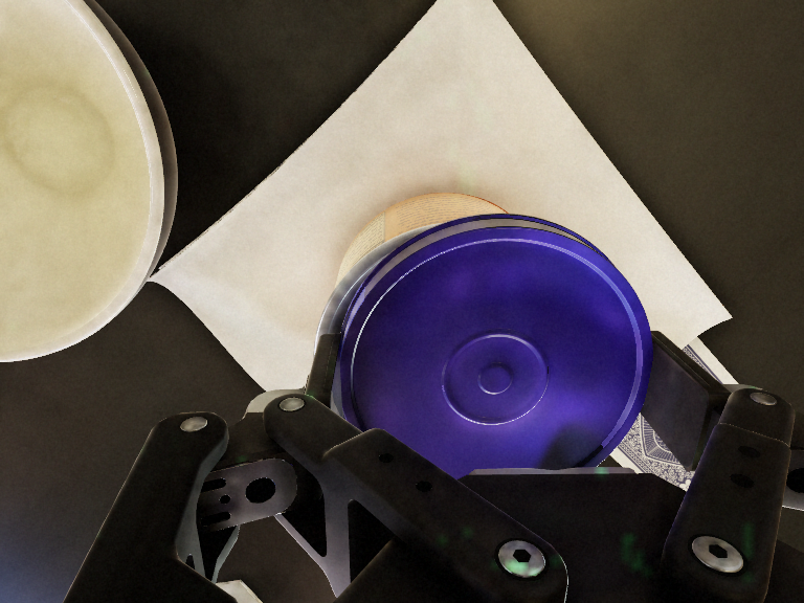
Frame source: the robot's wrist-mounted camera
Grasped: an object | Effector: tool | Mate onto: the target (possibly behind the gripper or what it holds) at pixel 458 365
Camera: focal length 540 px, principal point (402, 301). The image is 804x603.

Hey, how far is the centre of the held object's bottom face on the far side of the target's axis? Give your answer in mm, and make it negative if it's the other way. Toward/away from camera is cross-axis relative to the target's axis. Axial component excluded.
0
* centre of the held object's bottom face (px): (488, 361)
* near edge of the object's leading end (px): (446, 220)
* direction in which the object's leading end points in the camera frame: [-0.03, -0.36, 0.93]
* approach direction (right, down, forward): [-0.02, -0.36, 0.93]
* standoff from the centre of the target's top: 3 mm
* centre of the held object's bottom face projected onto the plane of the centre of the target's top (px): (486, 356)
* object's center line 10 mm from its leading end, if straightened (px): (494, 378)
